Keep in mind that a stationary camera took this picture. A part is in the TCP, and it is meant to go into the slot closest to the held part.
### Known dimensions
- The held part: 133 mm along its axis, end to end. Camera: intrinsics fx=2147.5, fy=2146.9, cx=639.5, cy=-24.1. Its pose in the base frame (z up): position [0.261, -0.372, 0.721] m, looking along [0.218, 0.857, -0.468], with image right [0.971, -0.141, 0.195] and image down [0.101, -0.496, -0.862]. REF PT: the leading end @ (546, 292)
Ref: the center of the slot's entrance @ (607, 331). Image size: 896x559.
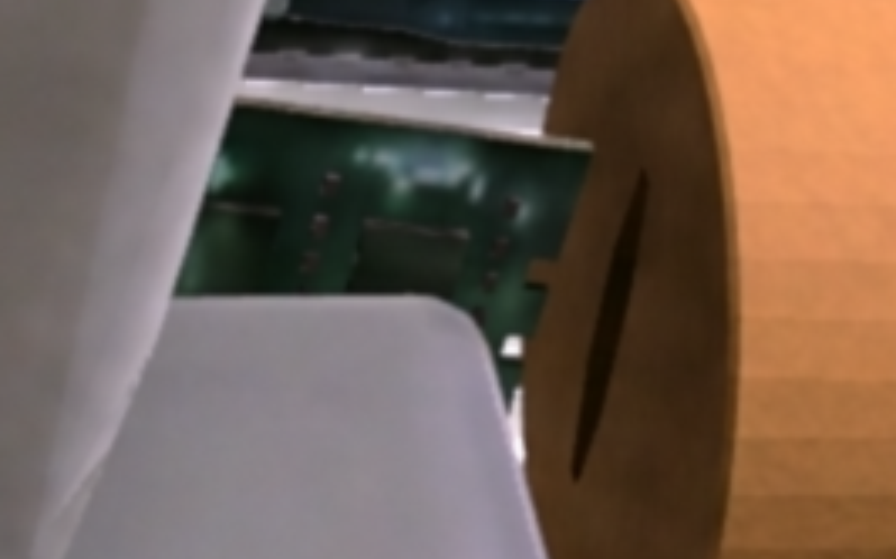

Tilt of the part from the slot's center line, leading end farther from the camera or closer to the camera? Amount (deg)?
1° farther
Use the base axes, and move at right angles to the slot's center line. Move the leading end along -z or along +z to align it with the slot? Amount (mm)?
4.3 mm -z
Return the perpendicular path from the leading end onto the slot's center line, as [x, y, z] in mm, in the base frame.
[0.0, 0.4, -4.3]
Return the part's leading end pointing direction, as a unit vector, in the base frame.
[1.00, 0.04, -0.08]
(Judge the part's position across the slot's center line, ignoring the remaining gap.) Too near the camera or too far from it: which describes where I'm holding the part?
Too near the camera.
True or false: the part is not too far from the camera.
True
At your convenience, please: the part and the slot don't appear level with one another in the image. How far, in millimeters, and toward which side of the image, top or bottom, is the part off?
Toward the top, 3.1 mm
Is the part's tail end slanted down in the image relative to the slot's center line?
no
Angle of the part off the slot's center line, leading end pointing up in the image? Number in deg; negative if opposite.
-5
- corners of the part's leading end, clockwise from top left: (591, 142), (594, 150), (504, 431), (502, 422)
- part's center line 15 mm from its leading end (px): (366, 272)
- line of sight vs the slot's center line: 74°
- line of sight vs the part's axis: 75°
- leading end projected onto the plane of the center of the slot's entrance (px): (618, 293)
